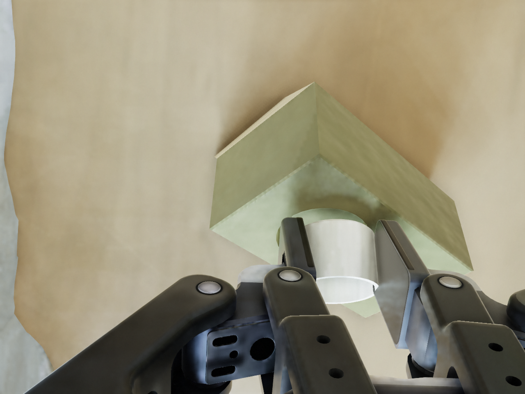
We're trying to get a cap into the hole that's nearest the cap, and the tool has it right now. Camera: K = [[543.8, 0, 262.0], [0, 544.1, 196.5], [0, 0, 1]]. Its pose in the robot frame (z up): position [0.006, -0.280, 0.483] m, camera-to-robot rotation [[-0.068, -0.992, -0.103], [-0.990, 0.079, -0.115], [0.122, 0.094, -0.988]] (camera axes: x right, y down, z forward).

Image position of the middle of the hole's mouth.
(322, 238)
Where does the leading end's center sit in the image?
(333, 235)
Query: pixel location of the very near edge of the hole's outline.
(320, 208)
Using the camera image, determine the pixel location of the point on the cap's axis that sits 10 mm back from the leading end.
(334, 264)
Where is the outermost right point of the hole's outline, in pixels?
(369, 235)
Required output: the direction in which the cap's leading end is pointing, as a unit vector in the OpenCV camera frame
[0.01, -0.88, 0.48]
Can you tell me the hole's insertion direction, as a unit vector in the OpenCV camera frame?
[0.02, -0.75, 0.66]
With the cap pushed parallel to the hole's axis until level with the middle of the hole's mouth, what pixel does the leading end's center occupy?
(332, 219)
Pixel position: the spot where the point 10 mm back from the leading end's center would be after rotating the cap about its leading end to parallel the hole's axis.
(335, 261)
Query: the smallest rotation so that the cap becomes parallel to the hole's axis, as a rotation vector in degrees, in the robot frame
[1, 13, -2]
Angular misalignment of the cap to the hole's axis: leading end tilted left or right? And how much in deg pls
1° right
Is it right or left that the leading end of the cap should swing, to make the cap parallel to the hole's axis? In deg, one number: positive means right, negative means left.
-1
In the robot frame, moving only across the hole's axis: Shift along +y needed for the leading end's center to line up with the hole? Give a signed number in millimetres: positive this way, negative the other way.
1.9
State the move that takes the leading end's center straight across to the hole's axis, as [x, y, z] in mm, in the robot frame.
[-7.2, 1.9, -7.1]
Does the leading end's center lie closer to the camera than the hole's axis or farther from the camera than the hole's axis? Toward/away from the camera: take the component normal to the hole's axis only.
Closer
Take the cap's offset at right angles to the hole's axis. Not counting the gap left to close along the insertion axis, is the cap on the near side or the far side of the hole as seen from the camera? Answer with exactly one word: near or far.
near
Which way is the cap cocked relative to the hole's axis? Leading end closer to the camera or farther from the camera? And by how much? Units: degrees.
13° closer
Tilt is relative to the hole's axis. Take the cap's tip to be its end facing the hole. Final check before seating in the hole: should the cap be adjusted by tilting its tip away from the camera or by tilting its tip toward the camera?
It should be adjusted by tilting its tip 13° away from the camera.
